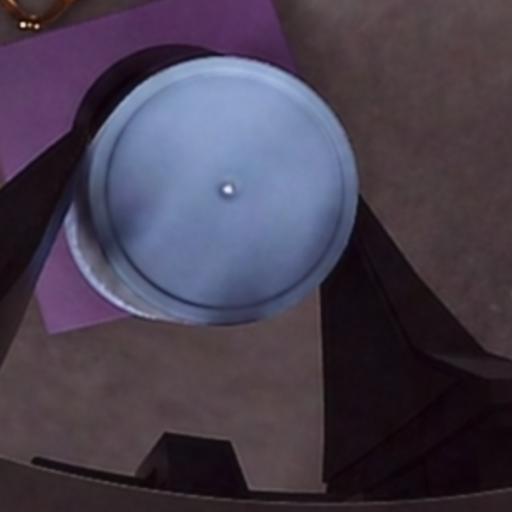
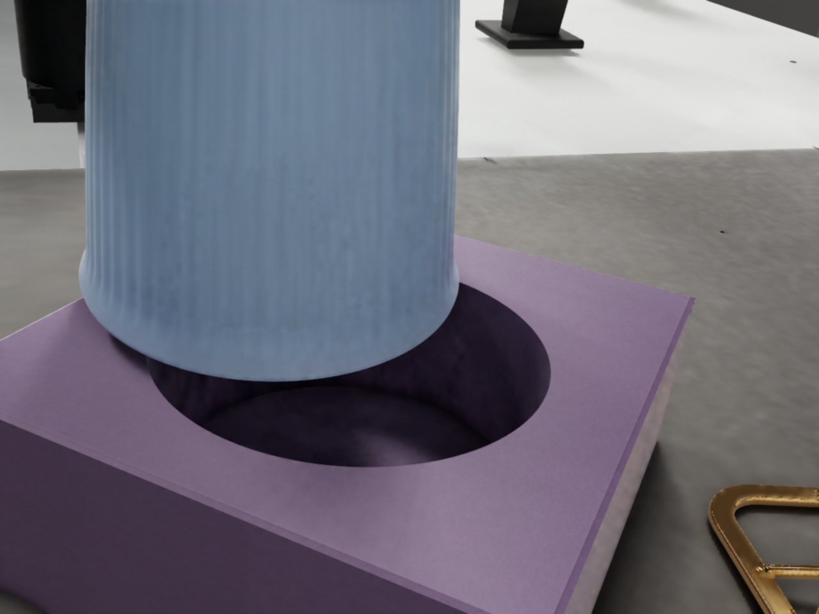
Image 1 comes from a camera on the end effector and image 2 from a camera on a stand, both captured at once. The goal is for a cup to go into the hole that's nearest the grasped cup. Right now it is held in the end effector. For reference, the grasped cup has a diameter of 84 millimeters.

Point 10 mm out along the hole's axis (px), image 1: (176, 145)

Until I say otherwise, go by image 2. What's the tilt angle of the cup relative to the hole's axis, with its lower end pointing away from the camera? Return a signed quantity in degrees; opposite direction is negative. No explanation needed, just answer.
6.4
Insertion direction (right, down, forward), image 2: [-0.09, 0.88, 0.46]

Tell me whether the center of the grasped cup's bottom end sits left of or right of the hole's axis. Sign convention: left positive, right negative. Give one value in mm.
17.9

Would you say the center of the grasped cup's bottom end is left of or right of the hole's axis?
Left
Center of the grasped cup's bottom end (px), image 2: (275, 267)

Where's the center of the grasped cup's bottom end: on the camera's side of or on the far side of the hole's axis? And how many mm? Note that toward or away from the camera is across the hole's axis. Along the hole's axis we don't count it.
18.9 mm to the far side
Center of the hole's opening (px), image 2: (352, 343)
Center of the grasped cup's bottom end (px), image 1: (175, 212)
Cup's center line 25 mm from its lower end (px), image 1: (182, 209)
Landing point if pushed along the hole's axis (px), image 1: (175, 211)
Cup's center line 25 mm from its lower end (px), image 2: (276, 167)
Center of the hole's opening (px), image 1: (176, 147)
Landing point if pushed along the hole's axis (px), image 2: (274, 298)

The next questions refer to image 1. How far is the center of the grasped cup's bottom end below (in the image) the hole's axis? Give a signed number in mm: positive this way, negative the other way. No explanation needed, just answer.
26.0

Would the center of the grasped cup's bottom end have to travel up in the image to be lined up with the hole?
Yes

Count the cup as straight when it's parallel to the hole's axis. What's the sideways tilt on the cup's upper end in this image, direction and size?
Right, 4.6°

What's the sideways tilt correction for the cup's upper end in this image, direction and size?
Left, 4.6°
